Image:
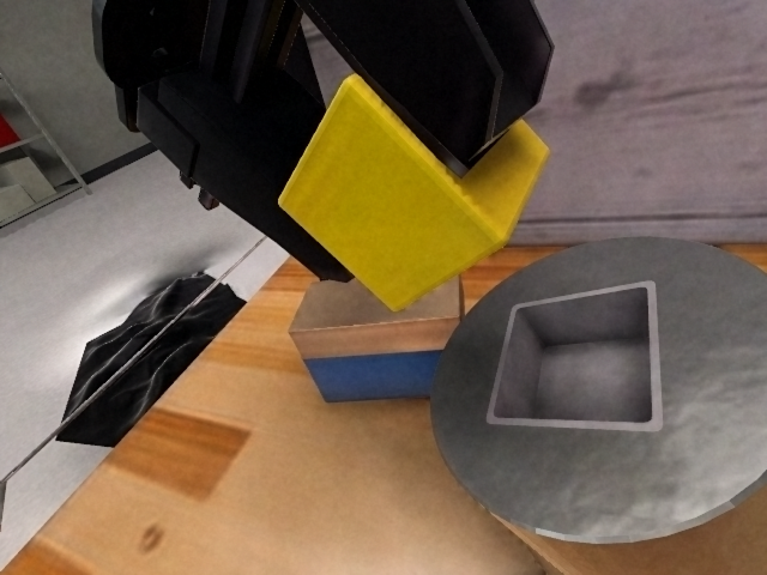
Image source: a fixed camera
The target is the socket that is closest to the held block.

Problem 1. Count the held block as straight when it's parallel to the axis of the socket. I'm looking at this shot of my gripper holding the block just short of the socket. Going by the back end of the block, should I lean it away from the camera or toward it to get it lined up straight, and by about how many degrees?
Toward the camera, 15°
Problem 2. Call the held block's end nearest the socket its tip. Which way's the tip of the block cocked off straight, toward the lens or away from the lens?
Toward
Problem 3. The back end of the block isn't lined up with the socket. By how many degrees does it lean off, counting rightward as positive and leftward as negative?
-9°
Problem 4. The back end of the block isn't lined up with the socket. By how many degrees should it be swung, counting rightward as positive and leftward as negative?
+9°
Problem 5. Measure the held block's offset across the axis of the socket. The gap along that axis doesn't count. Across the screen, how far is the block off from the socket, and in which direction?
2.2 mm to the left
